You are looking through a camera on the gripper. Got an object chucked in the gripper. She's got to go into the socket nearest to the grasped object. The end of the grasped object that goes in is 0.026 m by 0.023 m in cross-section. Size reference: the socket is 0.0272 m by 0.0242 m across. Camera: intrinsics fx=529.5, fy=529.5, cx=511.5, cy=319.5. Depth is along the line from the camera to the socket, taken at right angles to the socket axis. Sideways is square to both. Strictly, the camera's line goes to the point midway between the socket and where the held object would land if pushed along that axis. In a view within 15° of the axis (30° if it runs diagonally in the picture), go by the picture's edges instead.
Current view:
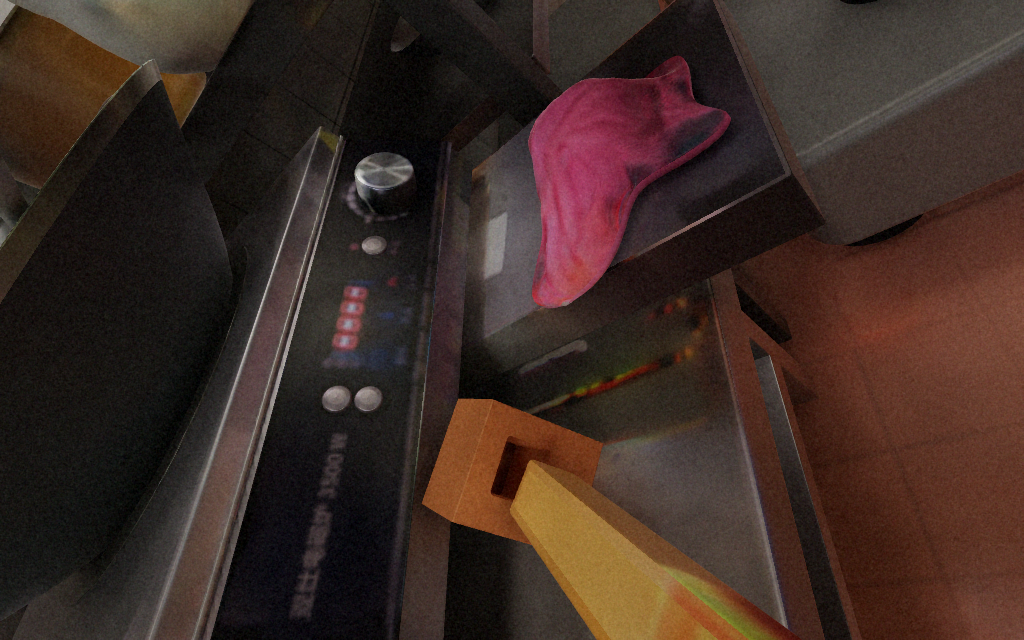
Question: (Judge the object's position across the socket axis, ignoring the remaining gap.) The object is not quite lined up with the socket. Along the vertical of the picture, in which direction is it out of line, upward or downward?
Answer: Downward

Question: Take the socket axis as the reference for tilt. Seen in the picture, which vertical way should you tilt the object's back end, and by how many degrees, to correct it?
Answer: Up, 12°

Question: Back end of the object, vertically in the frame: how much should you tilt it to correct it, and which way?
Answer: 12°, up

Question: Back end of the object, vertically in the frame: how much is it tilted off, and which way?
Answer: 12°, down

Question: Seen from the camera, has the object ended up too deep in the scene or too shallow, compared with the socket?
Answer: Too deep

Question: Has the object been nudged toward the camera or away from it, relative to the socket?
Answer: Away from it

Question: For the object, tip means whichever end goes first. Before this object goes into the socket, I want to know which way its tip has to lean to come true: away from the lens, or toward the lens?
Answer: Toward the lens

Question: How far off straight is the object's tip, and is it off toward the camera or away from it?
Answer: 8°, away from the camera

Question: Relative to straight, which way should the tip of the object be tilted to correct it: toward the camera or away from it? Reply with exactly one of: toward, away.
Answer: toward
